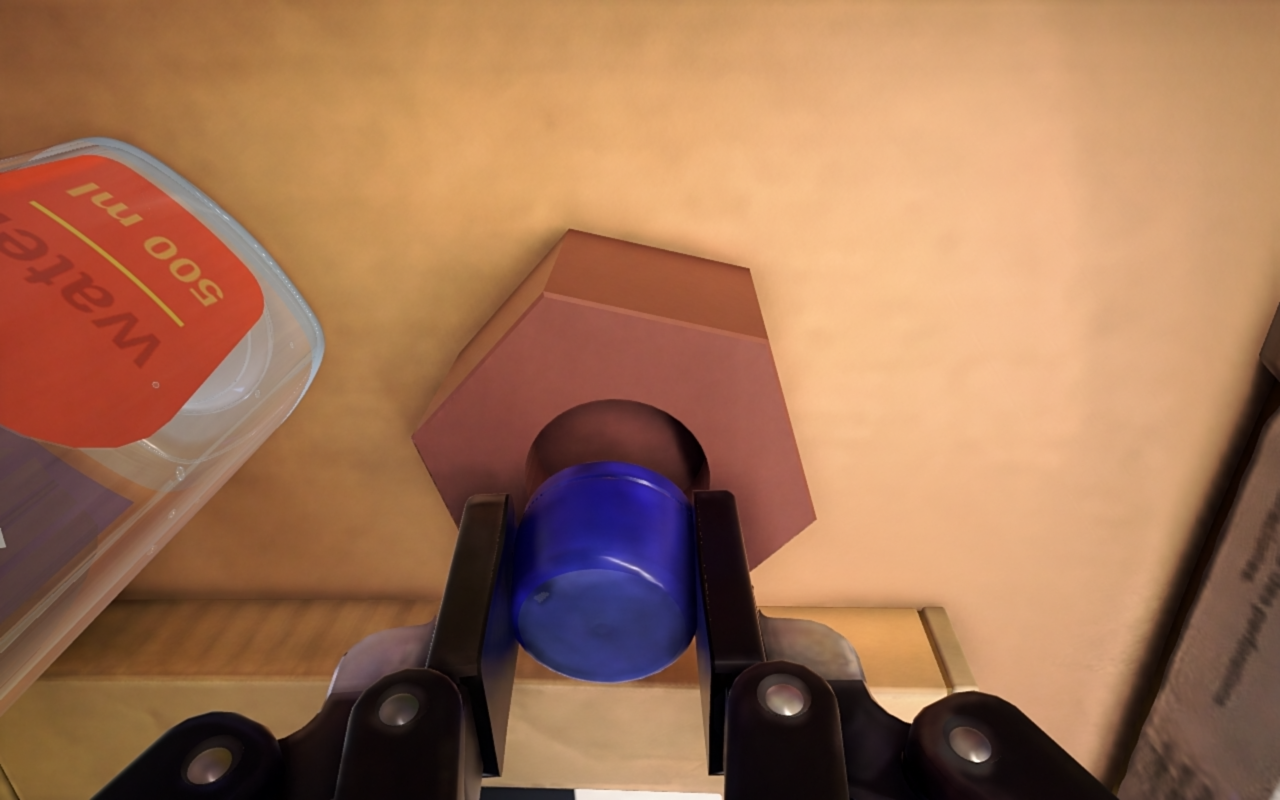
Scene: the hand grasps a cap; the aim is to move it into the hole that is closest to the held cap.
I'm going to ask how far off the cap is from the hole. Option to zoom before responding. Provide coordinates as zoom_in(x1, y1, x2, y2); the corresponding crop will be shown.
zoom_in(470, 300, 810, 640)
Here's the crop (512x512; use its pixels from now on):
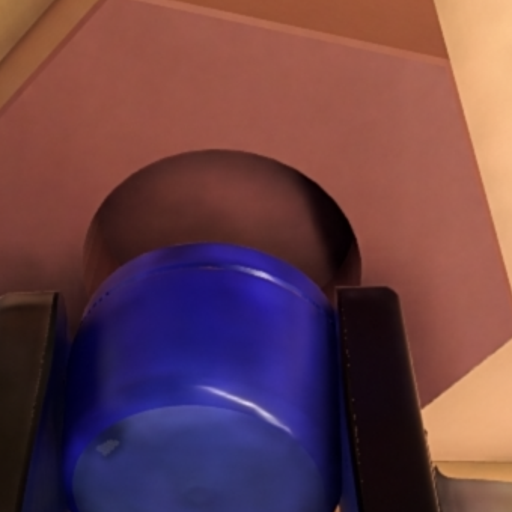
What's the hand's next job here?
Swing the cap's rear end 6° closer to the camera, pivoting on its leading end. Move the cap 5.8 mm closer to the camera. Then push it straight in.
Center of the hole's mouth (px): x=221, y=273
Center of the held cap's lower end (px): x=212, y=341
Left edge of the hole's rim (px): x=82, y=258
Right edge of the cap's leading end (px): x=343, y=354
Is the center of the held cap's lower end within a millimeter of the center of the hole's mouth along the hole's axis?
No
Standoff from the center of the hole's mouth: 5.1 mm
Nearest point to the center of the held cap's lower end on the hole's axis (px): x=218, y=298
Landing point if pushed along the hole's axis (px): x=215, y=314
